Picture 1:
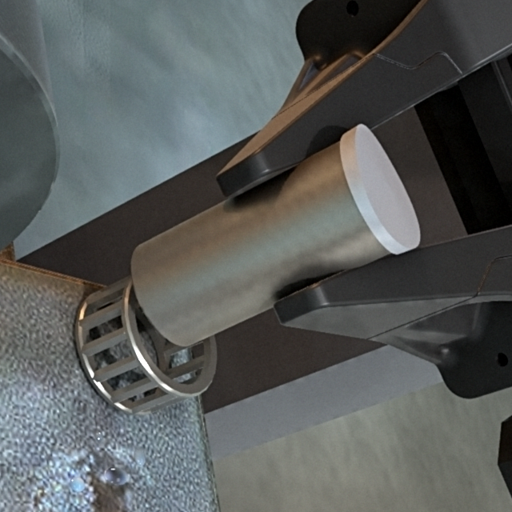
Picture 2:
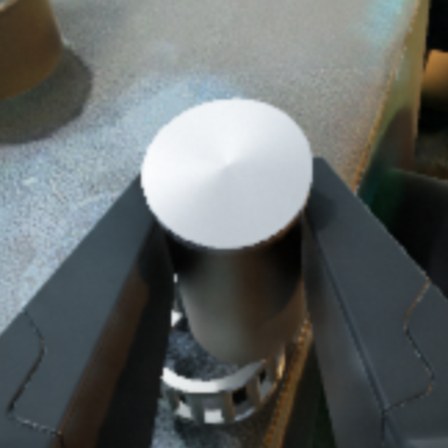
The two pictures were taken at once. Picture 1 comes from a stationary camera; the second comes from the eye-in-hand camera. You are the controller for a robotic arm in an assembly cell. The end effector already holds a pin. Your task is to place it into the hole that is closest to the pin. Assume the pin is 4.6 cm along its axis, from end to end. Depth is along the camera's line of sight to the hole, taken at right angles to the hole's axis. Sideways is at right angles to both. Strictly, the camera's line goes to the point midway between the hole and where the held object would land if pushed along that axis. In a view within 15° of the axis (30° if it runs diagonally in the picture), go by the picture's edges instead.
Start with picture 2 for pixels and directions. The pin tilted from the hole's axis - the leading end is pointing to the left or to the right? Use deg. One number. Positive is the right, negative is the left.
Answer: 0
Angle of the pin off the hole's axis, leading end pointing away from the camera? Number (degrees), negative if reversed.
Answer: +8
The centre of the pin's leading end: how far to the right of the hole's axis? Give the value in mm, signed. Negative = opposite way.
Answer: +6.6
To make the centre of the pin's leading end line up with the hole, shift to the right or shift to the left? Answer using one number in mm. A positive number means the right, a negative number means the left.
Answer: -6.6
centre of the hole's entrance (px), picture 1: (174, 331)
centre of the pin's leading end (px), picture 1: (163, 296)
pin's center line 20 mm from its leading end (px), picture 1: (256, 250)
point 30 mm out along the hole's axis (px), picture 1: (307, 272)
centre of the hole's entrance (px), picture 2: (209, 321)
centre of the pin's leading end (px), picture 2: (245, 305)
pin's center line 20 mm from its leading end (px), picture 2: (238, 254)
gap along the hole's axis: 2.0 mm
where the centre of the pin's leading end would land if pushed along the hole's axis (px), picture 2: (246, 311)
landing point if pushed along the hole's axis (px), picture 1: (155, 299)
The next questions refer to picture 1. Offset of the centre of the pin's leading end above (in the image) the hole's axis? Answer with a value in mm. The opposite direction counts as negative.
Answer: +6.5
